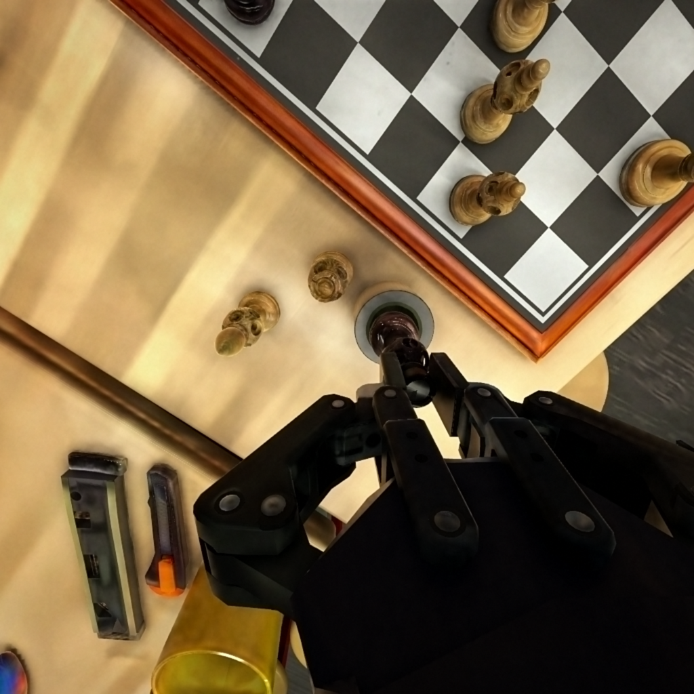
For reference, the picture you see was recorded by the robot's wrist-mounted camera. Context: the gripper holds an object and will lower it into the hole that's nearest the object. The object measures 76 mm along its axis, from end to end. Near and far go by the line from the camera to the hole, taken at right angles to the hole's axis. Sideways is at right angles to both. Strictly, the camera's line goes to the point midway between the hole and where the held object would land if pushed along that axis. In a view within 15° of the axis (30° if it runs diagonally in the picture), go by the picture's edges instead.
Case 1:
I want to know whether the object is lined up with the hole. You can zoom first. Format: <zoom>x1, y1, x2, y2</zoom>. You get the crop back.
<zoom>330, 270, 470, 410</zoom>
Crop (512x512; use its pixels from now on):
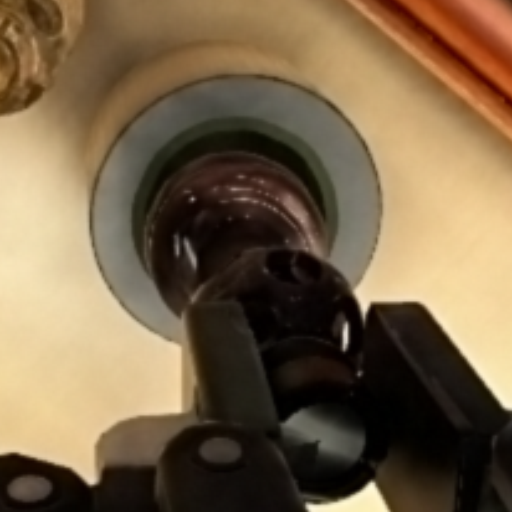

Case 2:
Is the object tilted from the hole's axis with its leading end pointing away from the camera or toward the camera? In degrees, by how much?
1° toward
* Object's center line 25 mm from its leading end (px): (255, 284)
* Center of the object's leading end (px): (231, 236)

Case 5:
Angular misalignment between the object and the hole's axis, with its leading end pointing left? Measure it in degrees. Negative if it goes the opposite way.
1
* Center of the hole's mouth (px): (235, 219)
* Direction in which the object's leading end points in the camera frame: [-0.02, -0.33, 0.94]
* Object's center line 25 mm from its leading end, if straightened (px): (251, 283)
